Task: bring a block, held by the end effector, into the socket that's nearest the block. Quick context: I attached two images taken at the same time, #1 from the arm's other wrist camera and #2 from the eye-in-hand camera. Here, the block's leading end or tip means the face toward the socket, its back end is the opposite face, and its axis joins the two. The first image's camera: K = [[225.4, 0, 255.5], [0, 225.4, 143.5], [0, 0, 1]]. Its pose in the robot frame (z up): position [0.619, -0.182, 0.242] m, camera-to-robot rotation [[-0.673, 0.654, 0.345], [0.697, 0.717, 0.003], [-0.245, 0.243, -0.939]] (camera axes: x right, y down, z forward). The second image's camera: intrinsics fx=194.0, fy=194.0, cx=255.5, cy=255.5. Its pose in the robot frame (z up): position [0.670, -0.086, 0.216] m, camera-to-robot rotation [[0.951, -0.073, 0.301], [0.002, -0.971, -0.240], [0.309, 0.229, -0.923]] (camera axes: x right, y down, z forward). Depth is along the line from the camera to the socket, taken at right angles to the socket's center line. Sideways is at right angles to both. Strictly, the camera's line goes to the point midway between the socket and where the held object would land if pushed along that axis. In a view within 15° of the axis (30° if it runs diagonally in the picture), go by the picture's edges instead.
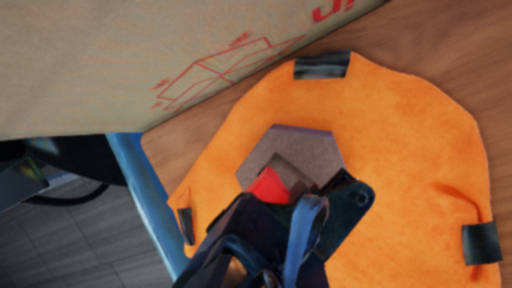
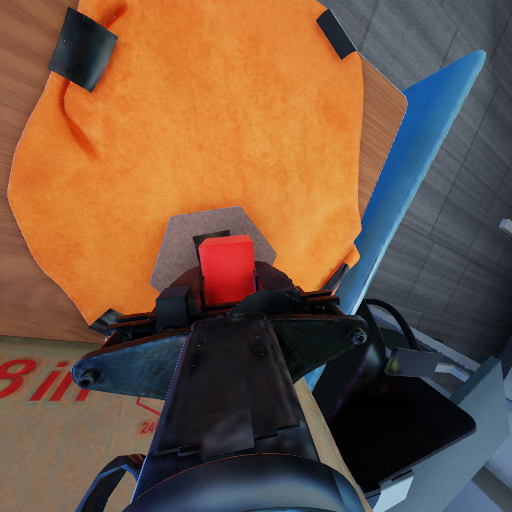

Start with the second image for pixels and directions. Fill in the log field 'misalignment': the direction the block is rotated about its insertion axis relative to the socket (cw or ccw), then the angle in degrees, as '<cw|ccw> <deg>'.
cw 4
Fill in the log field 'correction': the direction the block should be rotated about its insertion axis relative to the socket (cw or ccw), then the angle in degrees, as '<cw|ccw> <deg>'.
ccw 4
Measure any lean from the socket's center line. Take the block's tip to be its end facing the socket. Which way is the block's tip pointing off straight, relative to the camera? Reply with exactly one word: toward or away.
away
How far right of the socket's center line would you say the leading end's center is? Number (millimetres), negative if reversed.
5.5
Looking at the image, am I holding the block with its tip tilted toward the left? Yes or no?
No
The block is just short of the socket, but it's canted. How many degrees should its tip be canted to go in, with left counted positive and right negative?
+10°
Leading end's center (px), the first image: (284, 203)
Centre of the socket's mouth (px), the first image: (292, 185)
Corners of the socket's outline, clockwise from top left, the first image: (275, 151), (331, 194), (308, 217), (255, 176)
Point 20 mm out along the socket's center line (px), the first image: (290, 195)
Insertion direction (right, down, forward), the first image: [0.25, -0.24, 0.94]
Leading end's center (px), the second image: (231, 276)
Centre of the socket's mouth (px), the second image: (218, 267)
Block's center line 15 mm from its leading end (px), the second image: (231, 284)
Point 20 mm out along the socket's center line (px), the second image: (222, 275)
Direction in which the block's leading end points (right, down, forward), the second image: [-0.12, -0.23, 0.96]
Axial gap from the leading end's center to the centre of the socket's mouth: 25.8 mm
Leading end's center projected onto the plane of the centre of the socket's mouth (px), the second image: (225, 266)
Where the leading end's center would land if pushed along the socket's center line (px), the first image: (288, 189)
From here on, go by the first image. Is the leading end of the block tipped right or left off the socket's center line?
Left
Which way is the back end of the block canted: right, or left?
It's canted right.
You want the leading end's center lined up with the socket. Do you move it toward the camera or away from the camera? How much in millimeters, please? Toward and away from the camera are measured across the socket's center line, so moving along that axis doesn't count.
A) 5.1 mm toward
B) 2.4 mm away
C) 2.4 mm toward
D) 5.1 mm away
A
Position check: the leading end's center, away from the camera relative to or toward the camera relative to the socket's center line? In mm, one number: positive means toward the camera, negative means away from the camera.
-5.1
